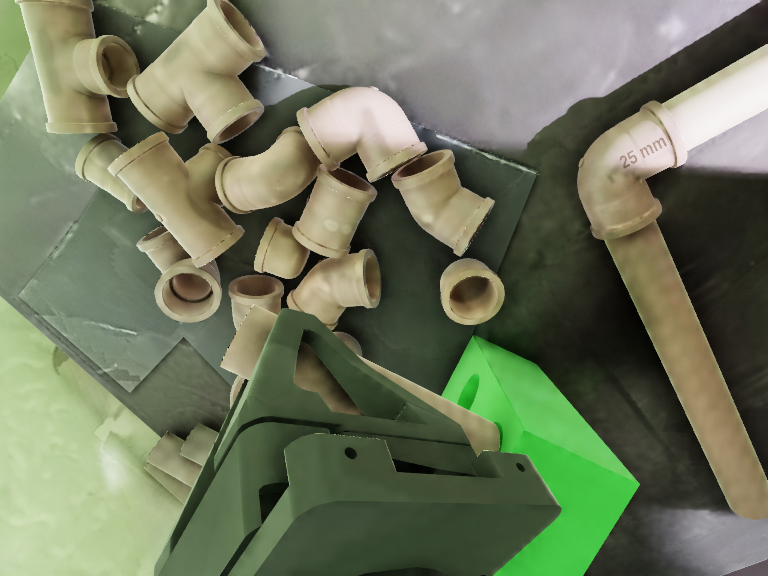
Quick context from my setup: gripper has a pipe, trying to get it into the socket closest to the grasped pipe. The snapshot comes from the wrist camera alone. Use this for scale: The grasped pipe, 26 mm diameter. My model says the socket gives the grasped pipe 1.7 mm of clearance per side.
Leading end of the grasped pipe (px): [481, 452]
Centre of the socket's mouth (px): [484, 455]
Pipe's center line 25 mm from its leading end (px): [429, 427]
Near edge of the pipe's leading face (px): [496, 459]
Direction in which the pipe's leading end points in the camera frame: [0.87, 0.46, 0.17]
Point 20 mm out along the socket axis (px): [441, 435]
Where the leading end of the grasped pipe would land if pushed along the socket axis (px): [486, 454]
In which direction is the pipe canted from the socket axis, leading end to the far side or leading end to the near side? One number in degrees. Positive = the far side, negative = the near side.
9
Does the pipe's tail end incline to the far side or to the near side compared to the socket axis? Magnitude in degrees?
9° to the near side
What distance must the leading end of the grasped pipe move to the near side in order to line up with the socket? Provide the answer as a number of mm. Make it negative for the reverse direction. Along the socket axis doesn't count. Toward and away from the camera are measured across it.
-1.6
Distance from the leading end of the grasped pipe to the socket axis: 1.7 mm
